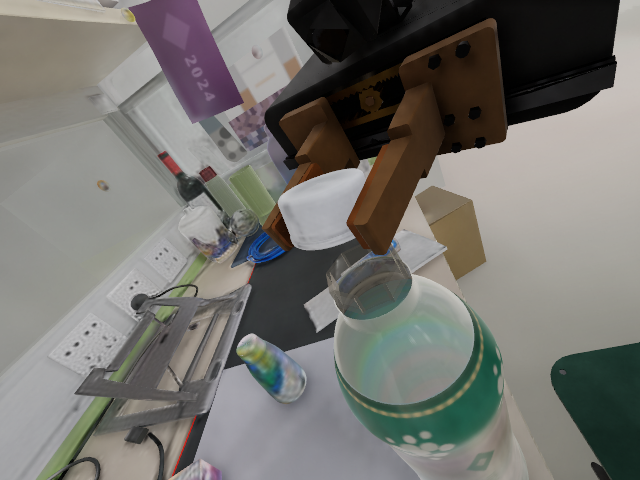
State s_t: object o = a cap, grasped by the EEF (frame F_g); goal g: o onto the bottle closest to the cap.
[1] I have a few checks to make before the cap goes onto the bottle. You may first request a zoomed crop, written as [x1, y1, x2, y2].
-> [270, 140, 430, 300]
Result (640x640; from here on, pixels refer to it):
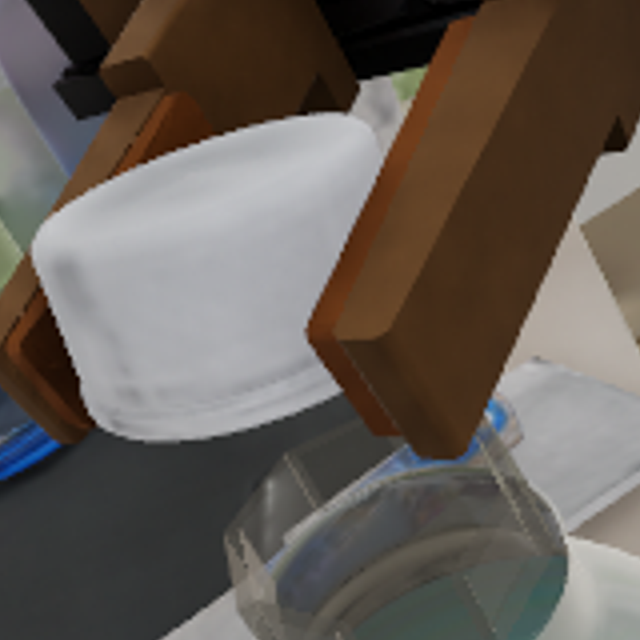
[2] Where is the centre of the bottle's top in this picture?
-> (364, 507)
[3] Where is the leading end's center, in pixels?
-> (255, 350)
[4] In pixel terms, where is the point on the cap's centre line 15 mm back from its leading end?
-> (197, 187)
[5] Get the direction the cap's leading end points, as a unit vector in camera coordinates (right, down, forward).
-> [0.33, 0.86, 0.39]
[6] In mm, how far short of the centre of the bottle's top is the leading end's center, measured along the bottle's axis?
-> 8.6 mm
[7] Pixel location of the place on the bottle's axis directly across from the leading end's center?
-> (318, 426)
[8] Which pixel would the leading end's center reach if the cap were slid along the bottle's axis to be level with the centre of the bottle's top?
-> (297, 423)
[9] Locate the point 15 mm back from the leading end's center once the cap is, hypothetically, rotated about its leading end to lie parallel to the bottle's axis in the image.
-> (172, 206)
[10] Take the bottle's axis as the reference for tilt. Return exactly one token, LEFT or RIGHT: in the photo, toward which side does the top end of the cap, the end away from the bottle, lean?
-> RIGHT
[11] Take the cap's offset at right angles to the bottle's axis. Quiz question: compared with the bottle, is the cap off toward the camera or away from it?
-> Away from it
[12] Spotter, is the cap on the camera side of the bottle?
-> No
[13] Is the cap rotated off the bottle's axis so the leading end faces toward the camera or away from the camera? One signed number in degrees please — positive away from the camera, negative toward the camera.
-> -6
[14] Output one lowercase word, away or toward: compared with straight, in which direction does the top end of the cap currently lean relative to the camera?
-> away
